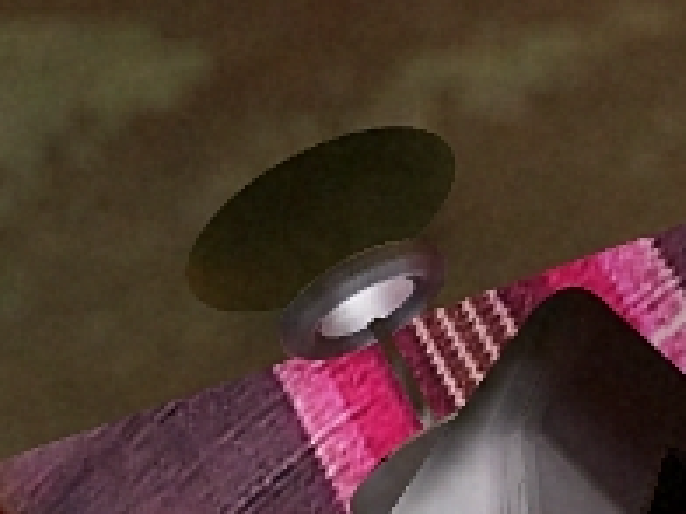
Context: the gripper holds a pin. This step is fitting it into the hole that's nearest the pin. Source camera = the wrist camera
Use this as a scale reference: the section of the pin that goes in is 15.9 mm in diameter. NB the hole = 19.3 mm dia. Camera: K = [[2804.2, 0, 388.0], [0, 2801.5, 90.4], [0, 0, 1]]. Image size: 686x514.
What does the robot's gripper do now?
Tilt the pin's tail end 7° toward the camera, pivoting on its leading end. Move the pin 8 mm toward the camera. Then push it straight in.
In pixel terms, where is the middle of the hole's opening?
(322, 222)
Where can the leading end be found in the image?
(351, 279)
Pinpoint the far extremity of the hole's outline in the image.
(354, 280)
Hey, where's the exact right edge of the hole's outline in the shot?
(453, 152)
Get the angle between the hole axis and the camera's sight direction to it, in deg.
62
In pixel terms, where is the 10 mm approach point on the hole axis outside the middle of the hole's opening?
(388, 345)
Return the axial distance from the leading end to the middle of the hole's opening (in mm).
1
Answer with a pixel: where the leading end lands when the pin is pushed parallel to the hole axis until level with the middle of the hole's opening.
(347, 272)
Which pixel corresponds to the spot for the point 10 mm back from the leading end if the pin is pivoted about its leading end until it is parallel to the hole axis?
(416, 399)
